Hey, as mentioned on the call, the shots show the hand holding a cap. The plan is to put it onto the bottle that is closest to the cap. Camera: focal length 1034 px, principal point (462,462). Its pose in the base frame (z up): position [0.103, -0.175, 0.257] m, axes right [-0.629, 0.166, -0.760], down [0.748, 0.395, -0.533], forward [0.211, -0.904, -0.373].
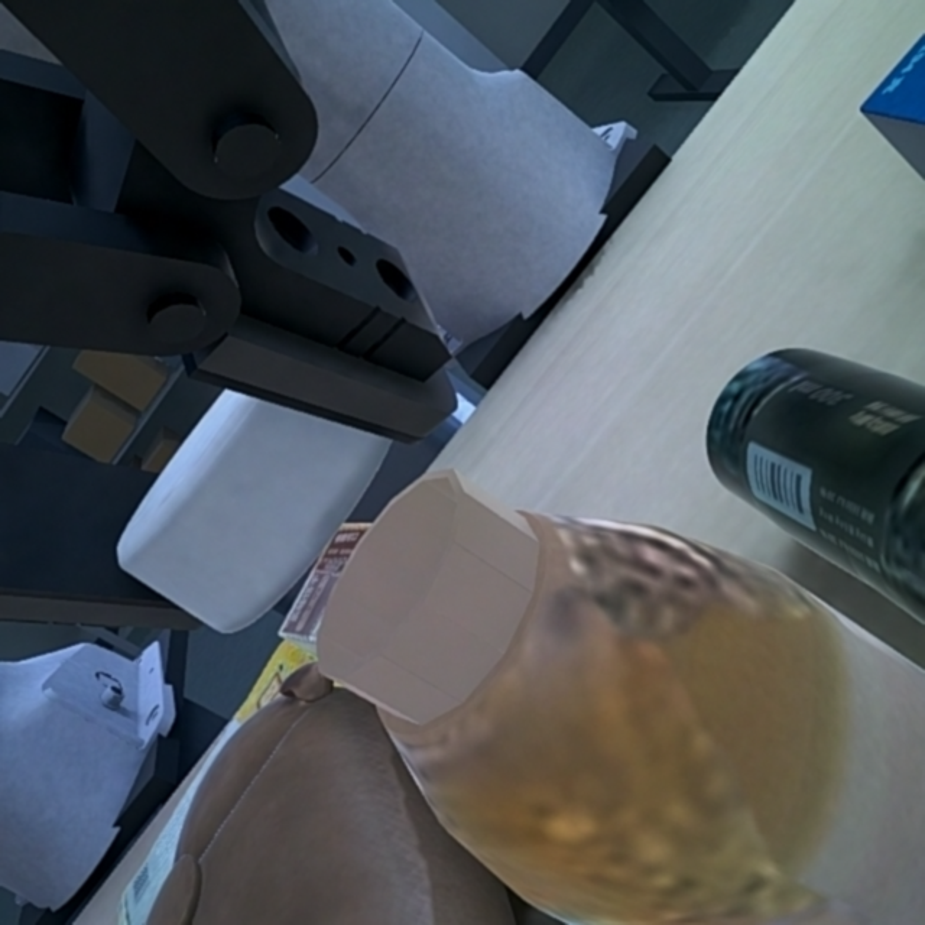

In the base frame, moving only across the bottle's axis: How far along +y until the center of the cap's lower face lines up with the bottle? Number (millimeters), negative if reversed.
-1
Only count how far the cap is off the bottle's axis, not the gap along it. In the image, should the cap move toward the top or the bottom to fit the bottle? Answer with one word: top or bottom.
bottom
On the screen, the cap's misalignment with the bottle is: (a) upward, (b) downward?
(a) upward
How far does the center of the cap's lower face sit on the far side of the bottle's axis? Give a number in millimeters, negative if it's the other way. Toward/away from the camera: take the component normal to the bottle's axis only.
-1
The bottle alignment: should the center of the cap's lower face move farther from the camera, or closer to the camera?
Farther
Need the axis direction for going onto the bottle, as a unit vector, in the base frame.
[0.00, 0.00, -1.00]
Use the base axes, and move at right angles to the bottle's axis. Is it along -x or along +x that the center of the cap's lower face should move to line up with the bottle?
+x
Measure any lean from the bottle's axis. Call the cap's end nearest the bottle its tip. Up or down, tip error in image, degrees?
Down 4°
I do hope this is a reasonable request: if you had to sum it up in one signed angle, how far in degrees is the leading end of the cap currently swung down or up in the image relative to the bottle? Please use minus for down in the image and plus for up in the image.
-4°
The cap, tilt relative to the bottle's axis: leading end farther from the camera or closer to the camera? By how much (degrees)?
4° closer
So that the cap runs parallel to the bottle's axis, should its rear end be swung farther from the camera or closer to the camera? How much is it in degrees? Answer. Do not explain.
4° closer
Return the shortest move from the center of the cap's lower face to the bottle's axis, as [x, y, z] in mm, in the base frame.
[1.7, -0.5, 0.0]
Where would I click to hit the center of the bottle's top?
(385,569)
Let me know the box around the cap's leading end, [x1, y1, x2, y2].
[220, 392, 405, 635]
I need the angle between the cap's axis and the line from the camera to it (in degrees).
78
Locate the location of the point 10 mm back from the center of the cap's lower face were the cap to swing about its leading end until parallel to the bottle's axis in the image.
(248,469)
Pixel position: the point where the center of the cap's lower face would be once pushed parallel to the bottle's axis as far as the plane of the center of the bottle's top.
(393,561)
